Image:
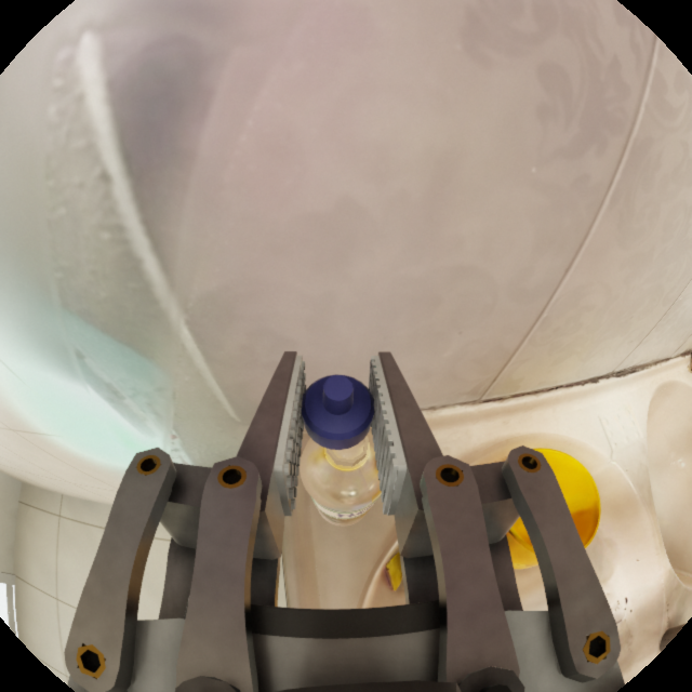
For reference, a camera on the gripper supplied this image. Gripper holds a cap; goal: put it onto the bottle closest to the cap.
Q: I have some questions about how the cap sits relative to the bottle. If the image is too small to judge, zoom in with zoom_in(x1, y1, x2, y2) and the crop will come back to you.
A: zoom_in(290, 370, 410, 490)
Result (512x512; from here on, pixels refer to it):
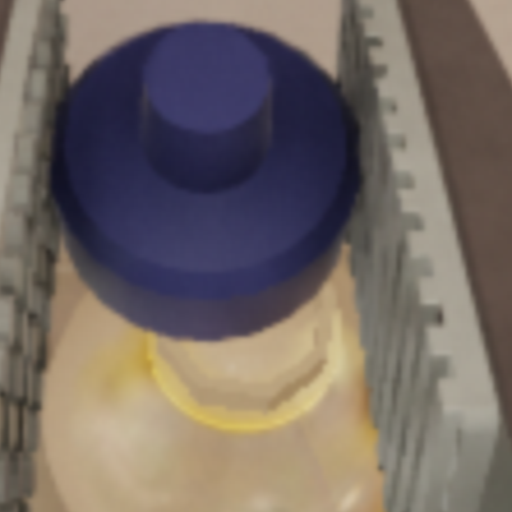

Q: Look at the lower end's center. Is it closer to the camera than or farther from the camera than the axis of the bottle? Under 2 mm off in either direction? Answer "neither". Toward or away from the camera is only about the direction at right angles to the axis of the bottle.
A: neither

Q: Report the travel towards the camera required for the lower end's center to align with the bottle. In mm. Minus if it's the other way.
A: -1.3

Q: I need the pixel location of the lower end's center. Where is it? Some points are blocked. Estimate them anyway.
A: (204, 204)

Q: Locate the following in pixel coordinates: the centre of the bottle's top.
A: (247, 311)

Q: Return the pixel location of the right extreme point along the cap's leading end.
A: (350, 208)

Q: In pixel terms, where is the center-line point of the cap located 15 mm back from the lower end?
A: (205, 122)

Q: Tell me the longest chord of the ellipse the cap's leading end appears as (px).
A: 291

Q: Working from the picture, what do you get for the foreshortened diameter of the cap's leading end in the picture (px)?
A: 262

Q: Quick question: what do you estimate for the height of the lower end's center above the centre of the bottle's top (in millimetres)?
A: 30.9

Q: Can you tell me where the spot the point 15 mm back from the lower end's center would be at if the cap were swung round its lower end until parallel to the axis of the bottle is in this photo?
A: (203, 123)

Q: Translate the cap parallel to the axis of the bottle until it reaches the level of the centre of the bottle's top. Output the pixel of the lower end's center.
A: (205, 321)

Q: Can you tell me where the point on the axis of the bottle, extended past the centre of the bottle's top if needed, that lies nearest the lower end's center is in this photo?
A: (255, 192)
